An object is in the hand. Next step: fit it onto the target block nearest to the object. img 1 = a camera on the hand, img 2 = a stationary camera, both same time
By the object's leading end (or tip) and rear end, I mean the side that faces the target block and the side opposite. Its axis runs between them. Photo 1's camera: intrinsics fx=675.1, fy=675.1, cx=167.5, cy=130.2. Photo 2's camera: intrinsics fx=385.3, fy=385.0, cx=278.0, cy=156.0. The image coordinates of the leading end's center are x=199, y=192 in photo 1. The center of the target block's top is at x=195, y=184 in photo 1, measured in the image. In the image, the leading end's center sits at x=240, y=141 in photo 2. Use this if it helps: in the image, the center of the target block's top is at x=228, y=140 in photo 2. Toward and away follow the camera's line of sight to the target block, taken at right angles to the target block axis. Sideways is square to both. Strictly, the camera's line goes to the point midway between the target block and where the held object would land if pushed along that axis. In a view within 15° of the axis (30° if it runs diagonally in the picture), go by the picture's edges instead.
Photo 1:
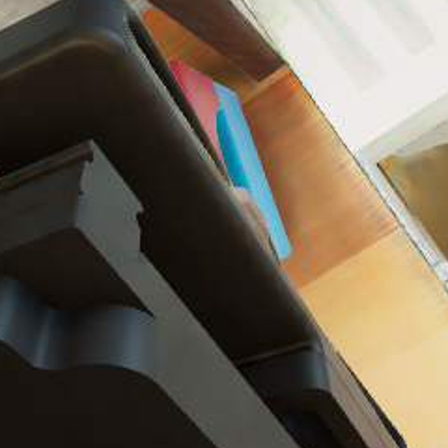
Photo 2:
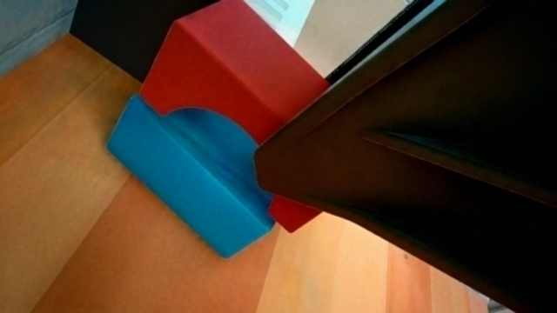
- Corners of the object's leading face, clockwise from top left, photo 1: x=124, y=116, x=211, y=77, x=284, y=277, x=187, y=309
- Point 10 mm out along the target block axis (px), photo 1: x=183, y=184
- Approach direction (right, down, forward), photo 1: [0.36, 0.09, 0.93]
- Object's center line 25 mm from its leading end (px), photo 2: x=283, y=92
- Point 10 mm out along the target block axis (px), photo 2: x=244, y=122
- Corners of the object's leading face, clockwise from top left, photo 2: x=136, y=95, x=196, y=59, x=323, y=178, x=290, y=235
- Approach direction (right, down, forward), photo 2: [-0.56, 0.50, 0.65]
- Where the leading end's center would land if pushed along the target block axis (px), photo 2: x=236, y=144
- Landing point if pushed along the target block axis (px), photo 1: x=202, y=192

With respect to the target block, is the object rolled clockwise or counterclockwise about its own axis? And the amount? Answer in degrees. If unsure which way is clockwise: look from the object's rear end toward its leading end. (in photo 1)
Counterclockwise, 1 deg

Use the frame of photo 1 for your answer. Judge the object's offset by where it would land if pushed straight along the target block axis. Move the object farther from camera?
Yes

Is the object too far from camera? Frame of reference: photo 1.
No
